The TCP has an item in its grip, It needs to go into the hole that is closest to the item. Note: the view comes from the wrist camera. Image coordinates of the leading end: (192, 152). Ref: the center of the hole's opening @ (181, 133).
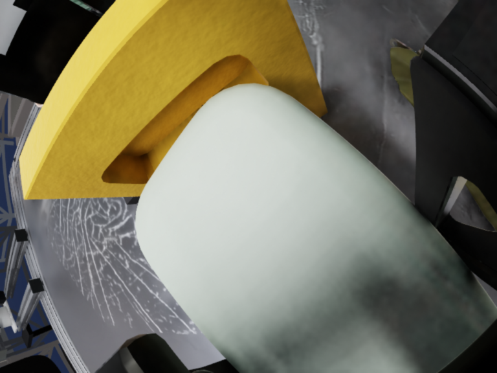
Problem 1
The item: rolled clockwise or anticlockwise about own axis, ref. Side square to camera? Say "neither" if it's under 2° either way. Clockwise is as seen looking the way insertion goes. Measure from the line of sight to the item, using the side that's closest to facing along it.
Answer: Anticlockwise

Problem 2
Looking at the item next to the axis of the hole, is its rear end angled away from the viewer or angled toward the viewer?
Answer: Toward

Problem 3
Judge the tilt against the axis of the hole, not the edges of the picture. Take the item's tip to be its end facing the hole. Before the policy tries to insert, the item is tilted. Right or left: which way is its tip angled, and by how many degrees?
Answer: Left, 13 degrees

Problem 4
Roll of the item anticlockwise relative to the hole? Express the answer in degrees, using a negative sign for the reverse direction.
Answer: -1

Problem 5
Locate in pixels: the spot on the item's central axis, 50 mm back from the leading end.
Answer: (273, 240)

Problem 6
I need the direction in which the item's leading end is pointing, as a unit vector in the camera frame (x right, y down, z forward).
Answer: [-0.66, -0.68, 0.31]

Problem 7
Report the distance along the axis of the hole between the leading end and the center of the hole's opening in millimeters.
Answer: 10.0 mm

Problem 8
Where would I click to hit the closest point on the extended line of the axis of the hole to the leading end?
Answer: (190, 151)

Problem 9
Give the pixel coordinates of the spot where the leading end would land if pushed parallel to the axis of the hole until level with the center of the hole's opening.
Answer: (183, 134)

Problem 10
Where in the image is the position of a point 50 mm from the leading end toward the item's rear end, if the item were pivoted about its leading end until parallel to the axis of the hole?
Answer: (247, 259)
